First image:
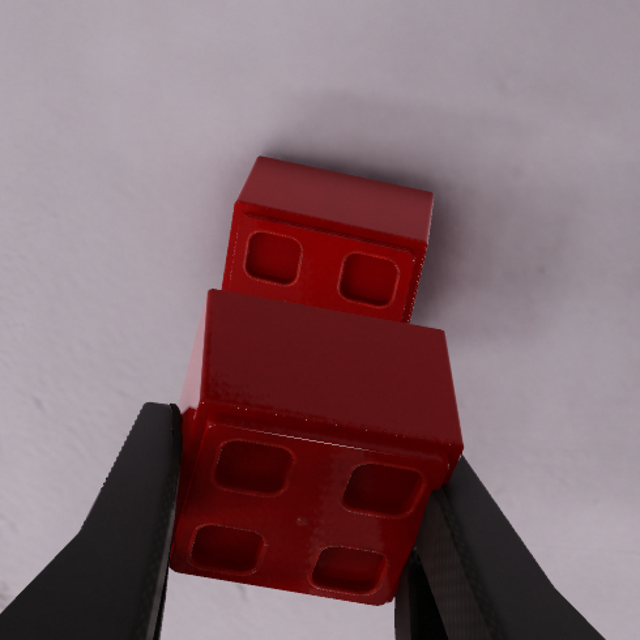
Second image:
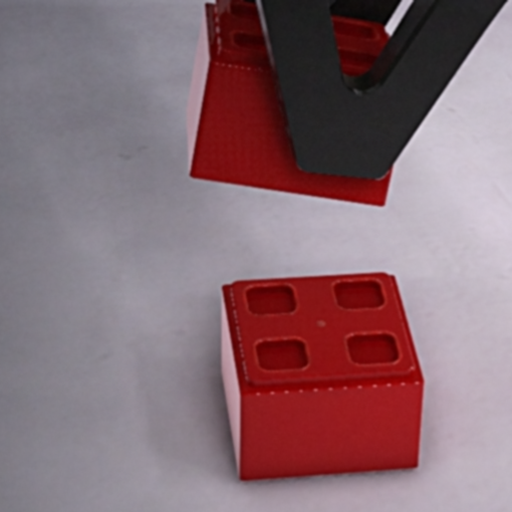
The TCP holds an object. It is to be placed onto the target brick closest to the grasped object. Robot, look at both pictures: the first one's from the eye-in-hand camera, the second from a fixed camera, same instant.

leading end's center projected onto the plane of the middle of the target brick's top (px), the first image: x=331, y=276

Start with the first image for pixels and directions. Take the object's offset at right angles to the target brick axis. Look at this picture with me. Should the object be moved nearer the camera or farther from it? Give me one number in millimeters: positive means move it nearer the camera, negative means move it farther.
-7.0 mm

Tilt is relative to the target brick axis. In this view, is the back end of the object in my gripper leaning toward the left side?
No

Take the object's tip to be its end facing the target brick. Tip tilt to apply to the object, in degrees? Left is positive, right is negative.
-12°

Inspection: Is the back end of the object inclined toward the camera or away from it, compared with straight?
The back end is inclined 10° away from the camera.

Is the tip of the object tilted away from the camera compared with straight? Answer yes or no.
no
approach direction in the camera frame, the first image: [0.24, -0.37, 0.90]
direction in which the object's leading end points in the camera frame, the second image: [-0.21, 0.90, 0.39]

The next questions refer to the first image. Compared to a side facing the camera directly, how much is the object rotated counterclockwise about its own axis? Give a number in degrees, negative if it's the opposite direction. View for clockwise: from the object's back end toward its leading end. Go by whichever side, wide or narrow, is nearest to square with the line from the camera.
-14

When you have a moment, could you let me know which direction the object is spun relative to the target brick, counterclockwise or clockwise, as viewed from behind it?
Clockwise

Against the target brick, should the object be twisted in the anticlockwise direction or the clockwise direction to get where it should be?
anticlockwise
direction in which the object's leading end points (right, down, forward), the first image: [0.06, -0.56, 0.82]
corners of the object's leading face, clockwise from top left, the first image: x=208, y=286, x=446, y=329, x=381, y=485, x=166, y=448
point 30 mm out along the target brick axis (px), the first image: x=281, y=418
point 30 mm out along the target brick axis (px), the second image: x=325, y=176
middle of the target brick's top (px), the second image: x=321, y=323
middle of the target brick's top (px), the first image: x=312, y=310
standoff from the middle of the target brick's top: 32.8 mm
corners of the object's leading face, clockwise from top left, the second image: x=186, y=110, x=367, y=139, x=385, y=207, x=189, y=178
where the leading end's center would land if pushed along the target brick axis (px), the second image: x=279, y=318
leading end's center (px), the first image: x=299, y=392
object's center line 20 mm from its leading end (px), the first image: x=302, y=514
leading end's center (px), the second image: x=282, y=157

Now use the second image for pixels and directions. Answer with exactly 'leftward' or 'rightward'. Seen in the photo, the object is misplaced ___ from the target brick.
leftward

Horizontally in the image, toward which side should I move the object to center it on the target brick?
The right.
